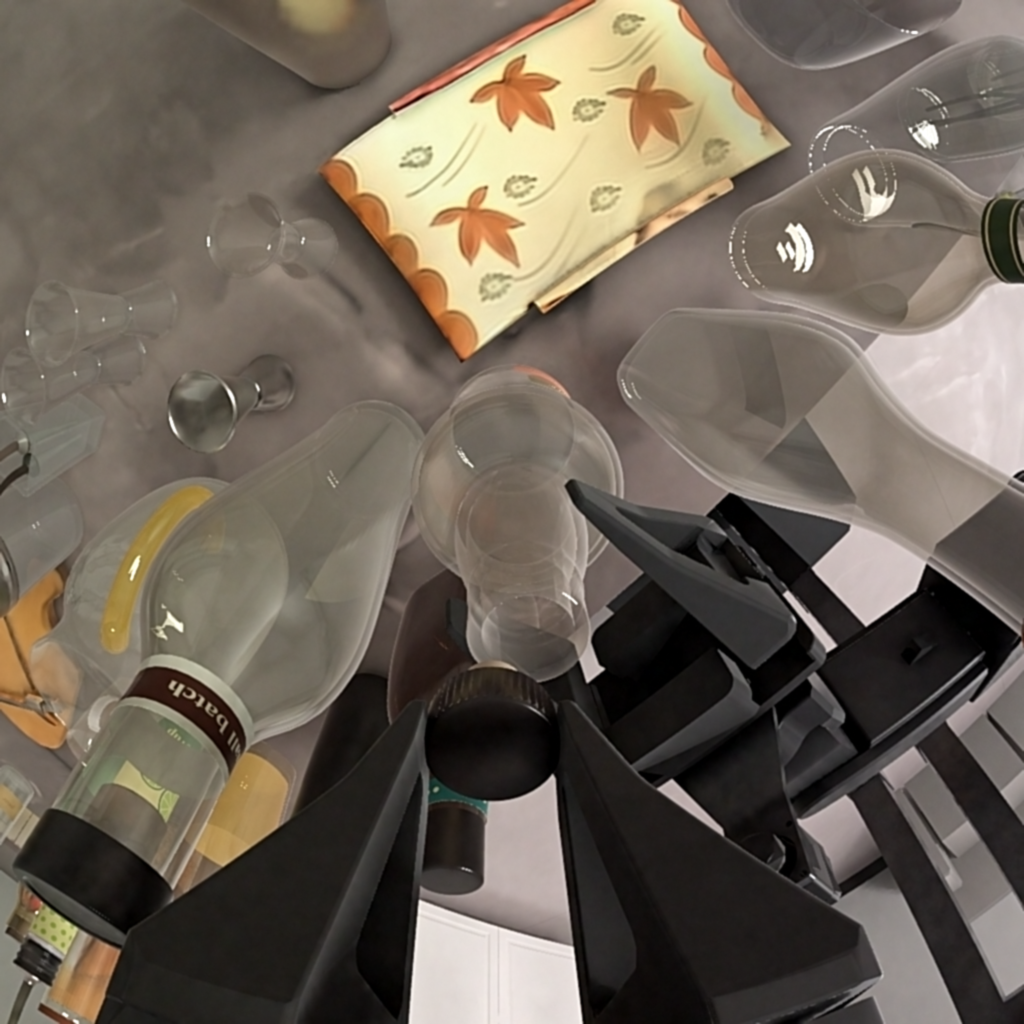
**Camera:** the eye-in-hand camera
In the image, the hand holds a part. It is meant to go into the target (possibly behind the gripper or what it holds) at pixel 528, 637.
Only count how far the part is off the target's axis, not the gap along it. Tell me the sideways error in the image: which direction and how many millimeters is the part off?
Left, 9.1 mm
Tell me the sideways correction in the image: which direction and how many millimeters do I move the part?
Right, 9.1 mm
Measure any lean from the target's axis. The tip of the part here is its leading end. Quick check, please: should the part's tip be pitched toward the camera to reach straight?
Yes
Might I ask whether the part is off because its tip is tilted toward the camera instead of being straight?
No
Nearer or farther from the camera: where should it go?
nearer
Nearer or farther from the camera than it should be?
farther
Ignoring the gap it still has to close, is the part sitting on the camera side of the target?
No
